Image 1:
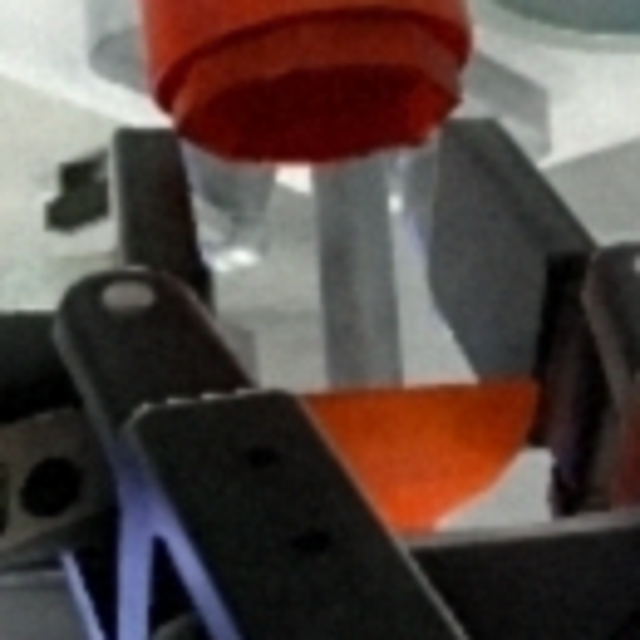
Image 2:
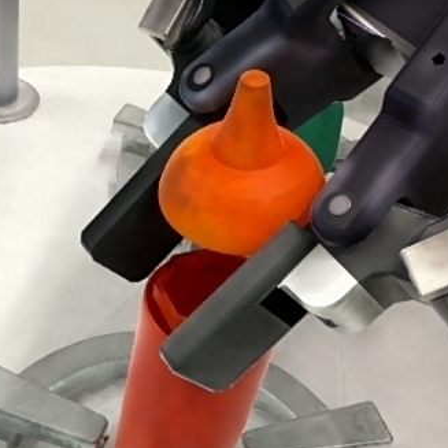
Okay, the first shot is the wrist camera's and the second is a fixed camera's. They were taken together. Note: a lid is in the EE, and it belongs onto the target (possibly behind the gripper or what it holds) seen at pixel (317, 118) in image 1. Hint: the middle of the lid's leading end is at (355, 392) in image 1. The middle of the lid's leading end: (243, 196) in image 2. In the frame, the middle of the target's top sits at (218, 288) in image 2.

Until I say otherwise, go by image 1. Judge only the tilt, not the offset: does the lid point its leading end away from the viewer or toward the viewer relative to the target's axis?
toward
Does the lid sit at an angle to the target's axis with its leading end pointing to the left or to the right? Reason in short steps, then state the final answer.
Leading end at (355, 392)
10 mm back along its center line: (357, 496)
If it were straight, that would be at (361, 495)
The difference has a component of 4.1 px to the left
At about 10.54 px/mm, that's 4.1 / 10.54 = 0.4 mm
Its tail end leans asin(0.4 / 10) = 2° that way, so its leading end points to the right
Answer: right
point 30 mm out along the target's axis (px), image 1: (338, 409)
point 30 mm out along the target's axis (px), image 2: (240, 184)
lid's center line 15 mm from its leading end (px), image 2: (247, 137)
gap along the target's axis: 28.4 mm
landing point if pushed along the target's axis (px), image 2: (221, 293)
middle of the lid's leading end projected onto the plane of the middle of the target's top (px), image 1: (334, 119)
